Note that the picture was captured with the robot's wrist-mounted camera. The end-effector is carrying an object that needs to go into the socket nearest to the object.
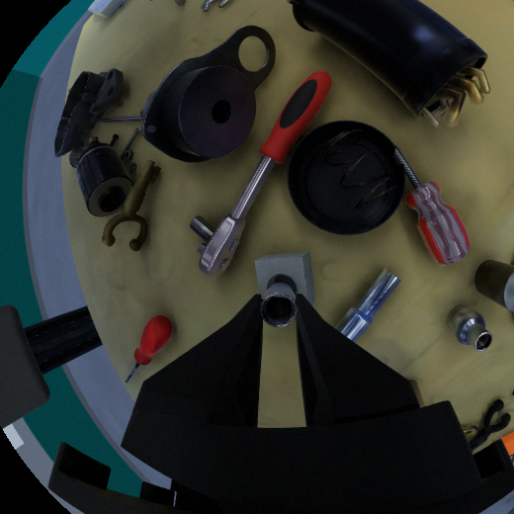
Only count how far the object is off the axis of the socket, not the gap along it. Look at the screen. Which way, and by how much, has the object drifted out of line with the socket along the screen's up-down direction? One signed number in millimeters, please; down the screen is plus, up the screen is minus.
+2 mm
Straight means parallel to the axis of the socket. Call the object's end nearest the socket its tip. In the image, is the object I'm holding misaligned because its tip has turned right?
No
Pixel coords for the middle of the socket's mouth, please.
(281,289)
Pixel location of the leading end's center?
(280,294)
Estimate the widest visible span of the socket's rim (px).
32 px
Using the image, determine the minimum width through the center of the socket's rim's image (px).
29 px
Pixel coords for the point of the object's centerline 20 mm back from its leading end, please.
(278,307)
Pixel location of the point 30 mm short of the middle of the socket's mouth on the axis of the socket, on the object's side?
(263,306)
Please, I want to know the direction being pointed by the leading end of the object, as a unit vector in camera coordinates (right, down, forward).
[-0.05, -0.15, 0.99]
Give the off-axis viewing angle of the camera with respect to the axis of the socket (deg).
23 degrees
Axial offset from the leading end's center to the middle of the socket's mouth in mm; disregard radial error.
3 mm
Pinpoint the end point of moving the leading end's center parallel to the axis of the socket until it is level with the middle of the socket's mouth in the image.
(281,293)
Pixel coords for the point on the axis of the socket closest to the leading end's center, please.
(280,290)
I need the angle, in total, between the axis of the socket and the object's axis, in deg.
15 degrees
